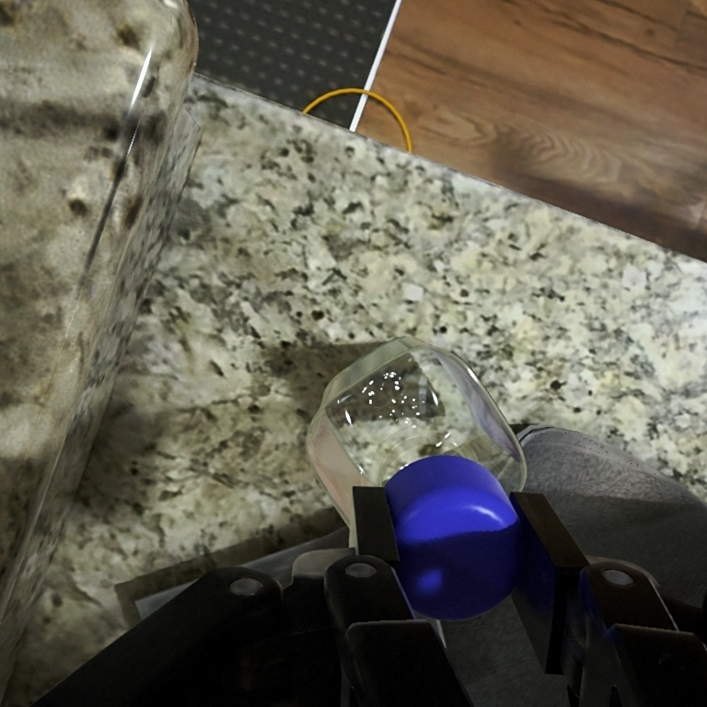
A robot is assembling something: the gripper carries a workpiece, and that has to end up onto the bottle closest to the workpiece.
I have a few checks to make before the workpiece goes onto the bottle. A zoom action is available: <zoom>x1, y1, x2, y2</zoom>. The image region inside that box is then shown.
<zoom>330, 380, 560, 610</zoom>
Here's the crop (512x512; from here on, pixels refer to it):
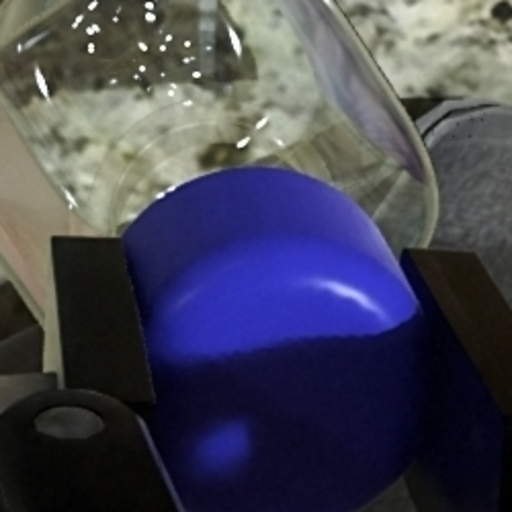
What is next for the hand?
Tilt the workpiece's back end 4 degrees left and 11 degrees up in the image, pivoting on its leading end. Then guide it straight on.
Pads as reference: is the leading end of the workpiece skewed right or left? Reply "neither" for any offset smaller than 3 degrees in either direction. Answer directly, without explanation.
neither
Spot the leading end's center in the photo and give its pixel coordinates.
(247, 308)
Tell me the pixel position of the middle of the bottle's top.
(223, 250)
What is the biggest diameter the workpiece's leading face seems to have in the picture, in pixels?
304 px
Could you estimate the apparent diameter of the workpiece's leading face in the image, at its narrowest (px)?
275 px
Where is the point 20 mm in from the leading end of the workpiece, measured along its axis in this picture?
(284, 407)
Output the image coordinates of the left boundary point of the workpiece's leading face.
(96, 312)
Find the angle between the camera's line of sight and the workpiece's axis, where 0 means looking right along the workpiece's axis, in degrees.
28 degrees
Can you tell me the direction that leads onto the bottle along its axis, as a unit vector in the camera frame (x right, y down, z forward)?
[0.01, -0.05, 1.00]
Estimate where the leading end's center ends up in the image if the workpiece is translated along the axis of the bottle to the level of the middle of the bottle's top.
(227, 254)
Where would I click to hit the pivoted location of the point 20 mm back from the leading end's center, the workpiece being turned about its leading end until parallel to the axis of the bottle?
(270, 368)
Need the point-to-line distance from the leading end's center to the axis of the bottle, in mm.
1 mm
